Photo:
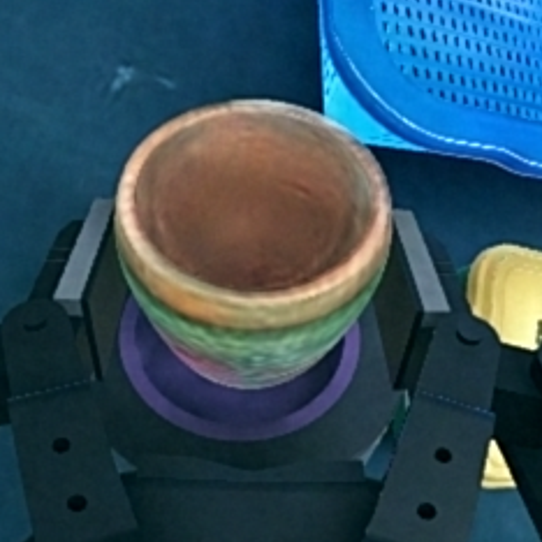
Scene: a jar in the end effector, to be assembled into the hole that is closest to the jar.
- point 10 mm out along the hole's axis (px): (240,308)
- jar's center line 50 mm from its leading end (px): (254,193)
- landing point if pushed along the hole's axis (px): (248,329)

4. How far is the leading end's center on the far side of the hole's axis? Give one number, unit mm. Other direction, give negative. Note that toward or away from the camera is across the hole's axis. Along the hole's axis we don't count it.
-0.3
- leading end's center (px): (249,315)
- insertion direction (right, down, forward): [-0.02, 0.68, 0.73]

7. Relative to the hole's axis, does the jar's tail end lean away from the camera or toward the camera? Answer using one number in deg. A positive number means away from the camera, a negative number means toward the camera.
-4.5

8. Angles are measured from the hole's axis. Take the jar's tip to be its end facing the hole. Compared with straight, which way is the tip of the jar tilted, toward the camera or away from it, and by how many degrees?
Away from the camera, 4.5°
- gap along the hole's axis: 7.2 mm
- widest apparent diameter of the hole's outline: 210 px
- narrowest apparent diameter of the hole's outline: 175 px
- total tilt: 4.6°
